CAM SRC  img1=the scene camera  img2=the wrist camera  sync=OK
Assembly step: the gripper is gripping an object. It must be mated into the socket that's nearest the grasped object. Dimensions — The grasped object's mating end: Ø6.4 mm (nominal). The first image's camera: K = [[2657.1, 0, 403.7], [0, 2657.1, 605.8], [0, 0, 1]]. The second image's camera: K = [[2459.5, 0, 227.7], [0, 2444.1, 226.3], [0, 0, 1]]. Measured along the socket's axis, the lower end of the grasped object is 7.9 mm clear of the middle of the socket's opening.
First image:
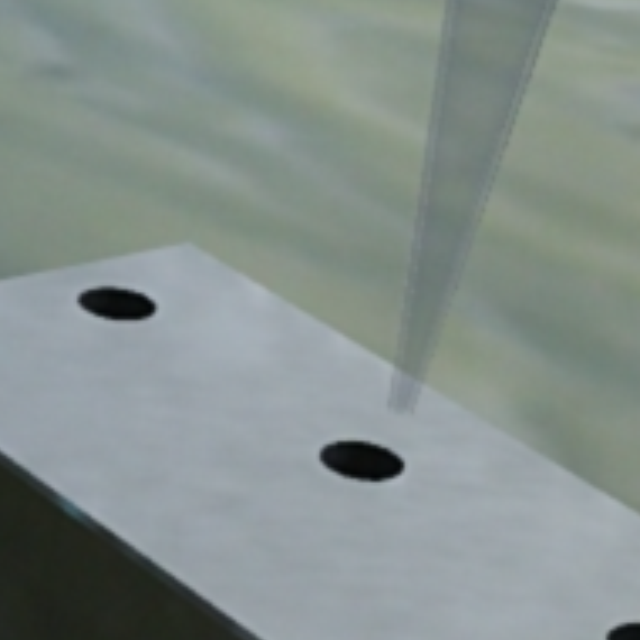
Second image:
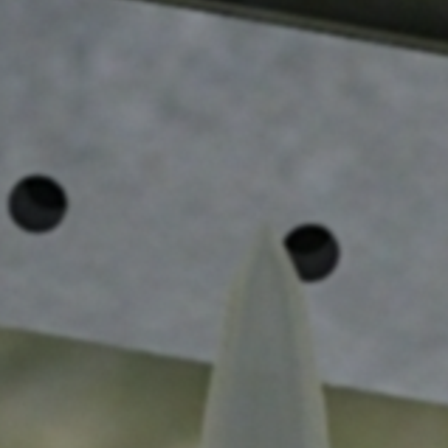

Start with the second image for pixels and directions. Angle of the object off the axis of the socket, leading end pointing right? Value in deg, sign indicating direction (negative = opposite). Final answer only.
+1
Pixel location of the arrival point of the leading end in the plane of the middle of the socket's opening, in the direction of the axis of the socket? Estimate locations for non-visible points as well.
(265, 220)
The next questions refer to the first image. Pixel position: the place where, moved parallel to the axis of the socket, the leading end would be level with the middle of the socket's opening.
(384, 499)
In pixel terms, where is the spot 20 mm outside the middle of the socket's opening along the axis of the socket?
(399, 238)
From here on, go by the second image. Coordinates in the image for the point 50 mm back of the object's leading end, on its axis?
(265, 340)
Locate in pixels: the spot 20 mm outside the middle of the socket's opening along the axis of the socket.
(315, 277)
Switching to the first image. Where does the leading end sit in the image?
(399, 412)
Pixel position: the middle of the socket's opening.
(361, 460)
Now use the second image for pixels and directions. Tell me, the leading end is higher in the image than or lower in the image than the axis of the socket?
Higher
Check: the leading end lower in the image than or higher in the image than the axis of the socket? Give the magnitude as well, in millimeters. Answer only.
Higher, 3.9 mm
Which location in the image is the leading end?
(266, 229)
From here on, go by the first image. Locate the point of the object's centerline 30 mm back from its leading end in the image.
(488, 48)
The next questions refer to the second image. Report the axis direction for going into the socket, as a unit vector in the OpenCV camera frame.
[0.00, -0.13, 0.99]
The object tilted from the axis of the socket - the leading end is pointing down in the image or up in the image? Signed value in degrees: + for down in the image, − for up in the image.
-5
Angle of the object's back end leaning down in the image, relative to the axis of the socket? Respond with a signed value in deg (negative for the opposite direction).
+5
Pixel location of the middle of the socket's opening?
(310, 253)
